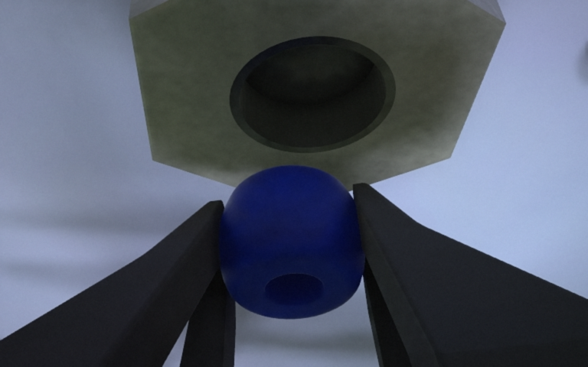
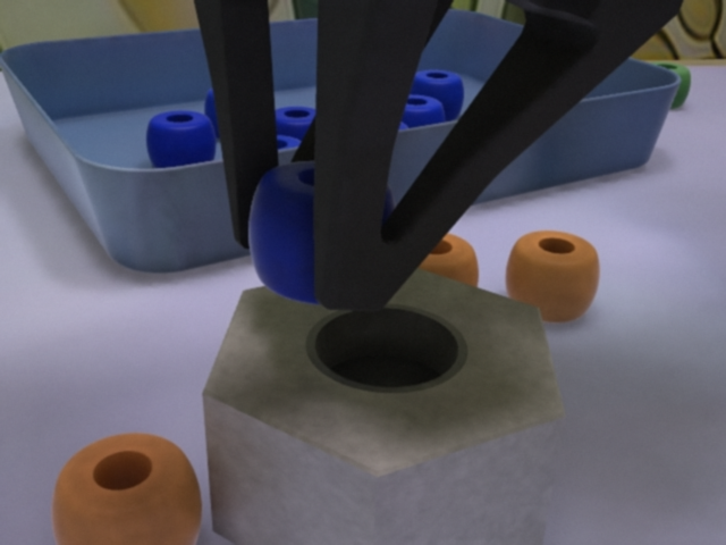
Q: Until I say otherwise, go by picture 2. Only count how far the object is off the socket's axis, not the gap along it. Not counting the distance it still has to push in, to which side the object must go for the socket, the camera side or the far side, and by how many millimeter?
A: To the far side, 1.5 mm.

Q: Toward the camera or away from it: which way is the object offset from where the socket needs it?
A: Toward

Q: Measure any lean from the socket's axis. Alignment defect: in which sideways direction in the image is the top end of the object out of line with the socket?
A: Right

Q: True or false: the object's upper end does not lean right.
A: false

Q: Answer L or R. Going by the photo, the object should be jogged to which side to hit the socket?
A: R

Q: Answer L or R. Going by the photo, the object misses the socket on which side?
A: L

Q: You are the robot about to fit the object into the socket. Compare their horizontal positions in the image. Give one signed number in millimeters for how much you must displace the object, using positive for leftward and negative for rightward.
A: -14.1 mm

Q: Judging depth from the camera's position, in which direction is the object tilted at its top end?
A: Away from the camera's position

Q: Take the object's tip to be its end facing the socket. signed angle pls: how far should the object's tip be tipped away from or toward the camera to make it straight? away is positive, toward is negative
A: +3°
